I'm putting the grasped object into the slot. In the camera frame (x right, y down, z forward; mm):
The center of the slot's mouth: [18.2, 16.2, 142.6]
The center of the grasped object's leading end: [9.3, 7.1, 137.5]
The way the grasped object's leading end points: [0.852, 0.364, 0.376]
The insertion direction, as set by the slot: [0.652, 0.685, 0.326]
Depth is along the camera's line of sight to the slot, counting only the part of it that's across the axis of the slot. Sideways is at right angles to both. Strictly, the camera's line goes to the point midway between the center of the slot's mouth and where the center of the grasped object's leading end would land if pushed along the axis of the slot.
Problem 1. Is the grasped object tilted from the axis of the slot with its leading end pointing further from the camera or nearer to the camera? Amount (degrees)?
Further, 5°

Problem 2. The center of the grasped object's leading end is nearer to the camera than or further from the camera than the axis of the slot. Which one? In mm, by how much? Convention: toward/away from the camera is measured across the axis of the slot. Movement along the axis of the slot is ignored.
Nearer, 0.7 mm

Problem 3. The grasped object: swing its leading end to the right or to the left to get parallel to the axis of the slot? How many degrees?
Left, 21°
